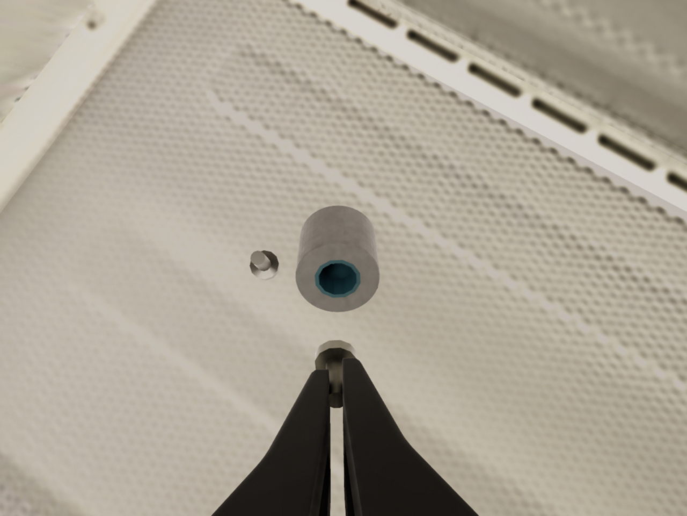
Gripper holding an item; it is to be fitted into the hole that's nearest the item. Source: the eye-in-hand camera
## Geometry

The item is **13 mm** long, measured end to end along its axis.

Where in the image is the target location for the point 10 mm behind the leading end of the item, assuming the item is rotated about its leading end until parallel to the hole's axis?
(335, 389)
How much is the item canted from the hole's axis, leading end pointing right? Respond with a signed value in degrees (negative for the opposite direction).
-0.7
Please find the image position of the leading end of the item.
(335, 356)
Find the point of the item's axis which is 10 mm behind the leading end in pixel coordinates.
(336, 389)
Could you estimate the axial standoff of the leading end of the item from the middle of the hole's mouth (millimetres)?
32.9 mm
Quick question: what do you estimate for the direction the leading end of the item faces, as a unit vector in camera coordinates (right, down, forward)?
[-0.02, -0.52, 0.85]
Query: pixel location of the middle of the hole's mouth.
(337, 279)
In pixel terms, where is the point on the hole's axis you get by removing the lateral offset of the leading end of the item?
(337, 364)
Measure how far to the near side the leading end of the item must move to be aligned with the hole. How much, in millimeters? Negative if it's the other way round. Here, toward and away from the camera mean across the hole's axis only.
-2.4
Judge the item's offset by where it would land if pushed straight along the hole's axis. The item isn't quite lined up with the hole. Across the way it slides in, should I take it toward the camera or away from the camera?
away
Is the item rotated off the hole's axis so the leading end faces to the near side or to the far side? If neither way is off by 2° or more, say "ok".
ok
